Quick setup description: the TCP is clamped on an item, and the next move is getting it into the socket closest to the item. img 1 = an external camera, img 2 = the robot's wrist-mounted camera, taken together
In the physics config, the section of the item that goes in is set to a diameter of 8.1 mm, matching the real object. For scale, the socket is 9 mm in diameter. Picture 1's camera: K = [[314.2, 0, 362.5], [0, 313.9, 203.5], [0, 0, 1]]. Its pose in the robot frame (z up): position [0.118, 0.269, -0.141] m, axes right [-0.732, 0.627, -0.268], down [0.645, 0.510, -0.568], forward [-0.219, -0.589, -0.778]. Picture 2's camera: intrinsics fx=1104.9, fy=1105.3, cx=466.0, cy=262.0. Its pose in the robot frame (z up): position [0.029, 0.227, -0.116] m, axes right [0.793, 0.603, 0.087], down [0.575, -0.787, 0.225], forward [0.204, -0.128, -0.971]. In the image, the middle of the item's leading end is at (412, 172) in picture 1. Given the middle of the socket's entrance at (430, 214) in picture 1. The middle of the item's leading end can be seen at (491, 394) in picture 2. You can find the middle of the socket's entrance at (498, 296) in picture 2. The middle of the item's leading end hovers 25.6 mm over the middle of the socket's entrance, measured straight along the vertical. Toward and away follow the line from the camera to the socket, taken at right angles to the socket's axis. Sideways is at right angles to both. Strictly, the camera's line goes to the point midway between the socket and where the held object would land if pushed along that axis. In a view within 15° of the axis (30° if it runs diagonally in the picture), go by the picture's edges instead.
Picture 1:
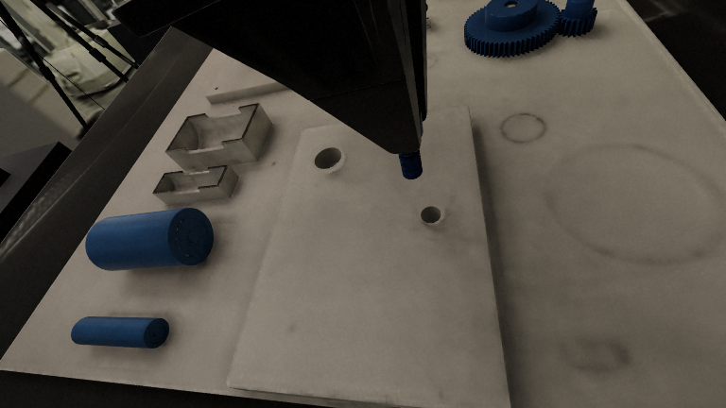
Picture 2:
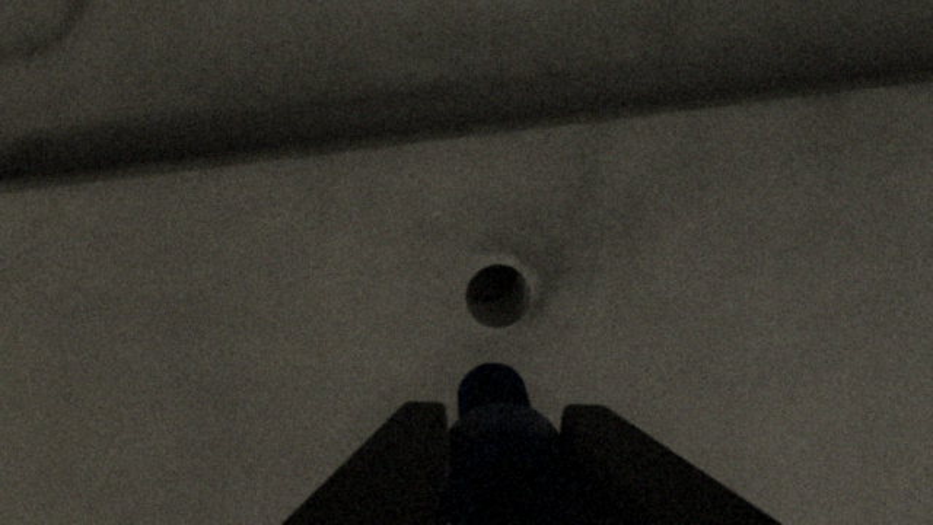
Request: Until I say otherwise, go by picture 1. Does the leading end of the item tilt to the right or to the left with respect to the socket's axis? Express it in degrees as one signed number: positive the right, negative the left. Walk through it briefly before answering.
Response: Leading end at (412, 172)
10 mm back along its center line: (409, 154)
If it were straight, that would be at (408, 155)
The difference has a component of 0.7 px to the right
At about 2.64 px/mm, that's 0.7 / 2.64 = 0.3 mm
Its rear end leans asin(0.3 / 10) = 2° that way, so its leading end points to the left
Answer: -2

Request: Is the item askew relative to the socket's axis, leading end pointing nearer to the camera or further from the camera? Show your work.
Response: Leading end at (412, 172)
10 mm back along its center line: (409, 154)
If it were straight, that would be at (408, 155)
The difference has a component of 1.0 px further from the camera
At about 1.86 px/mm, that's 1.0 / 1.86 = 0.5 mm
Its rear end leans asin(0.5 / 10) = 3° that way, so its leading end points nearer to the camera
Answer: nearer

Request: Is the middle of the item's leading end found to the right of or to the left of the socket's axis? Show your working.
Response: Leading end at (412, 172), socket at (430, 214)
Gap along the axis ≈ 25.6 mm
Pushed straight in, it lands at (420, 207)
Its miss has a component of 8.8 px to the left
Scale that way ≈ 2.18 px/mm
Offset = 8.8 / 2.18 = 4.0 mm
Answer: left

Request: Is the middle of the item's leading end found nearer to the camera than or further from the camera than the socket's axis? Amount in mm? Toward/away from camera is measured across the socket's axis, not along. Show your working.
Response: Picture 1: leading end at (412, 172), socket at (430, 214)
Picture 2: leading end at (491, 394), socket at (498, 296)
Let g be the gap along the axis, d the offset away from picture 1's camera, and s the offset to the right in picture 1
s ≈ -4.0 mm
In picture 1 it looks 18.1 mm out along the axis: 0.55 g + 0.83 d + 0.02 s = 18.1
In picture 2 it looks -5.5 mm across the axis (right is positive): -0.99 d + 0.15 s = -5.5
Solving: g = 25.6 mm, d = 4.9 mm
Answer: further, 4.9 mm

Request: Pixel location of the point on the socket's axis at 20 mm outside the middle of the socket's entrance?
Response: (426, 188)

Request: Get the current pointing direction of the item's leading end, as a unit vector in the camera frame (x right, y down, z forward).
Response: [0.25, 0.62, 0.75]

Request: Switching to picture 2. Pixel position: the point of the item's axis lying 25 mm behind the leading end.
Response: (505, 480)

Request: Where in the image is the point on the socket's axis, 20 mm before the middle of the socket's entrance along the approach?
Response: (517, 337)

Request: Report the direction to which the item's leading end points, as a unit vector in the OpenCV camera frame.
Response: [-0.03, -0.21, 0.98]

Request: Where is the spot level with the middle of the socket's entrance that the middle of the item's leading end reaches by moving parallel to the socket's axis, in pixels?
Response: (471, 332)

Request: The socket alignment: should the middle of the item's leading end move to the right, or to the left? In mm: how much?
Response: right, 5.3 mm
